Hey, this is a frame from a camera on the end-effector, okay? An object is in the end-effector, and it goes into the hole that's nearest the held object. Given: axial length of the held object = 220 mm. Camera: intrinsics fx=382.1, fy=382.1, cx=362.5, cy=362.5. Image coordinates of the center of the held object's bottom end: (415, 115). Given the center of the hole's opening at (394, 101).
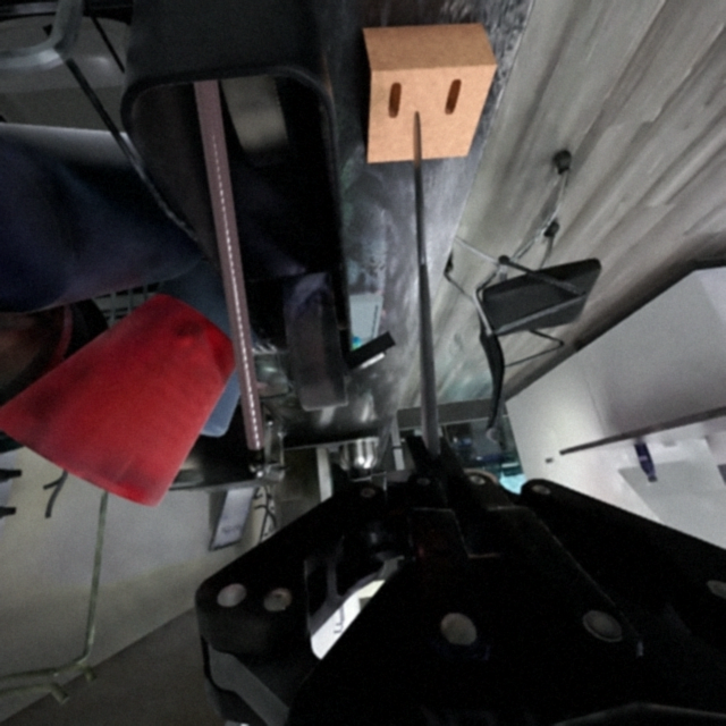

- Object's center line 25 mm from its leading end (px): (417, 148)
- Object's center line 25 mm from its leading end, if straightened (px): (423, 148)
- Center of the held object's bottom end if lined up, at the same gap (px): (401, 130)
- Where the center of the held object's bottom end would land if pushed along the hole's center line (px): (408, 85)
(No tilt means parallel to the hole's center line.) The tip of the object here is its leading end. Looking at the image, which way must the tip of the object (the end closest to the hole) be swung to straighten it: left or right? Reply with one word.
left
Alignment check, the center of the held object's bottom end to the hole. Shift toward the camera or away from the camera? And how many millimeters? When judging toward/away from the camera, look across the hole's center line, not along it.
6 mm away
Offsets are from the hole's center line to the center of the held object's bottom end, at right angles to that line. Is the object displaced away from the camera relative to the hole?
No
